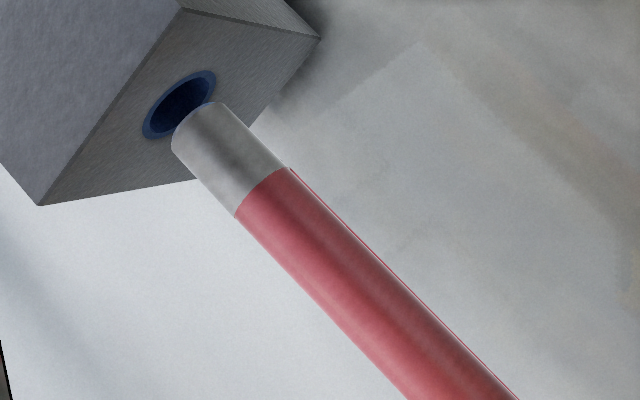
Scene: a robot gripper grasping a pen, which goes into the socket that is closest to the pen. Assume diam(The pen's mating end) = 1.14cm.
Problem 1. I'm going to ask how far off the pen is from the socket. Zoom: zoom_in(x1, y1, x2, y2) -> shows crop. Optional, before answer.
zoom_in(80, 10, 350, 280)
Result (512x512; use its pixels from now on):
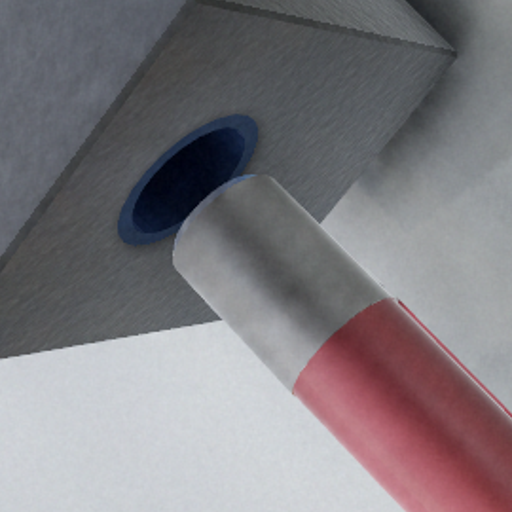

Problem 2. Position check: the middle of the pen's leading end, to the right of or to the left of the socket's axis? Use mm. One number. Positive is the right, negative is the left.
-0.3

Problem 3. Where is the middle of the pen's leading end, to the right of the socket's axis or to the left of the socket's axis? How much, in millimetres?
0.3 mm left

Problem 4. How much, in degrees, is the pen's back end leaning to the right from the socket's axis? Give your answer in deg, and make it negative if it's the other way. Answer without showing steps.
+1

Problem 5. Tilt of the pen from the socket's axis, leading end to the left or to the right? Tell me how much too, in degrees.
1 degree left

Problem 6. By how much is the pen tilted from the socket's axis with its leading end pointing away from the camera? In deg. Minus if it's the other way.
0

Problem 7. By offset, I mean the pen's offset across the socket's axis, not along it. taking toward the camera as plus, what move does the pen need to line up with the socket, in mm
-3.0 mm

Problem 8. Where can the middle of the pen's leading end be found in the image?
(216, 215)

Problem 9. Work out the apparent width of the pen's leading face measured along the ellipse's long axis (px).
133

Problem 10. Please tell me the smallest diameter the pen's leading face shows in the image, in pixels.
49

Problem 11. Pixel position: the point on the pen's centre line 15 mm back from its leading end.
(336, 339)

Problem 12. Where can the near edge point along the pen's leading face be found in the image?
(199, 197)

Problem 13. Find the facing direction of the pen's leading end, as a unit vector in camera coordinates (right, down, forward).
[-0.69, -0.70, 0.18]

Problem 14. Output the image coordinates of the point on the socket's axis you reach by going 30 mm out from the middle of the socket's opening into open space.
(420, 429)

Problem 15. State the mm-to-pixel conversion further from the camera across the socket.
4.6

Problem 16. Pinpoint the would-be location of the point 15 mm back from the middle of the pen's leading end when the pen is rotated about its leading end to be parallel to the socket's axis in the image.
(334, 341)

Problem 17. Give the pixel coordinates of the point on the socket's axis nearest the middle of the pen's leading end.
(228, 222)

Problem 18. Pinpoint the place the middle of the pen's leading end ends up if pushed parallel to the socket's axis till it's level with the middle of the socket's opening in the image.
(177, 173)
